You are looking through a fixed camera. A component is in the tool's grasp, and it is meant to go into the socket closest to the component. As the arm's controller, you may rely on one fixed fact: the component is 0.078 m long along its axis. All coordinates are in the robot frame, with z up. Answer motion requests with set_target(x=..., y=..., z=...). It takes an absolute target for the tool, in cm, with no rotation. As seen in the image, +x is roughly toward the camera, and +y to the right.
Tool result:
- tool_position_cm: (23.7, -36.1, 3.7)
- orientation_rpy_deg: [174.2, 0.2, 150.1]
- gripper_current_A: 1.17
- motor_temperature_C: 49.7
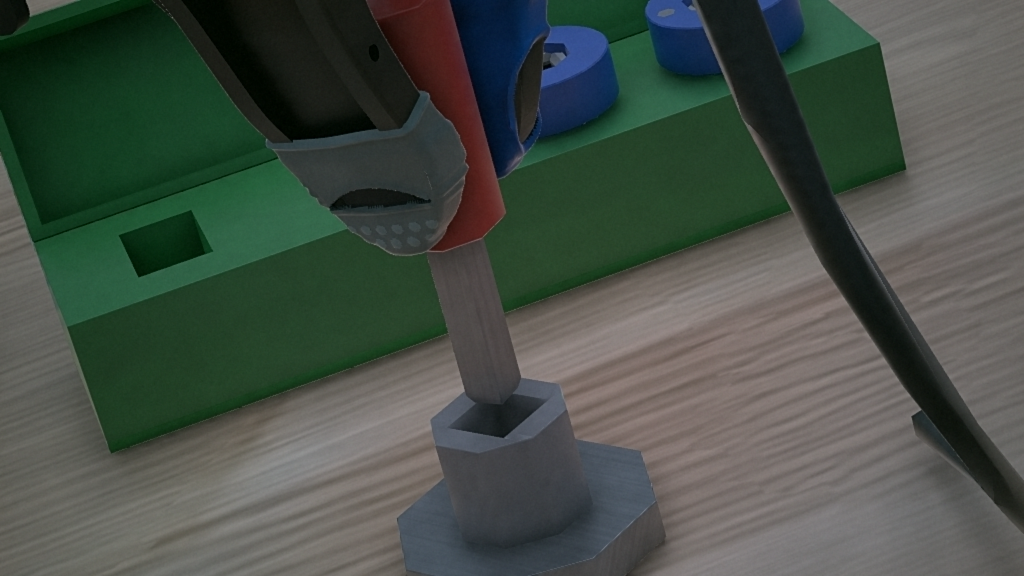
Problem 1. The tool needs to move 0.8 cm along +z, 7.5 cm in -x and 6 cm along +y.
set_target(x=16.2, y=-30.1, z=4.5)

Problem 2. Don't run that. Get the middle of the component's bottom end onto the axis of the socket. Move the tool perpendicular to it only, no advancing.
set_target(x=24.0, y=-36.1, z=3.7)
